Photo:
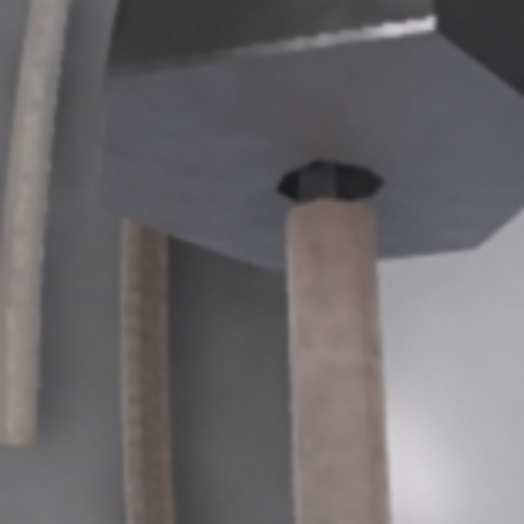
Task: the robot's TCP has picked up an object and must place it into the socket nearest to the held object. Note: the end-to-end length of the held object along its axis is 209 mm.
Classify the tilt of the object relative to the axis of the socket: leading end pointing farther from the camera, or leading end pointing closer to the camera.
closer
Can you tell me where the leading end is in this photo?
[328, 212]
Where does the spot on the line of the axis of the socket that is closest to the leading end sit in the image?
[331, 209]
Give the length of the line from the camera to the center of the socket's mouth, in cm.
6.3 cm
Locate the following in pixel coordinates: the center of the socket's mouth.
[330, 185]
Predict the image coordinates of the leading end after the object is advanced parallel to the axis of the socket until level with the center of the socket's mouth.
[328, 188]
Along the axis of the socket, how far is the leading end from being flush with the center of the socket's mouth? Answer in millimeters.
2.2 mm
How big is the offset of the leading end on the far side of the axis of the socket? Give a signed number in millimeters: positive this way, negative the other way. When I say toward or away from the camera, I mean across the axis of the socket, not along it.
0.6
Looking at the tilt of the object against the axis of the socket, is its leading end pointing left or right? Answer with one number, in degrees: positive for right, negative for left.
-1
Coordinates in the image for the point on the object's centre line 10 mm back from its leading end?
[332, 333]
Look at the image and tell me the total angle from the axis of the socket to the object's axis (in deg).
6
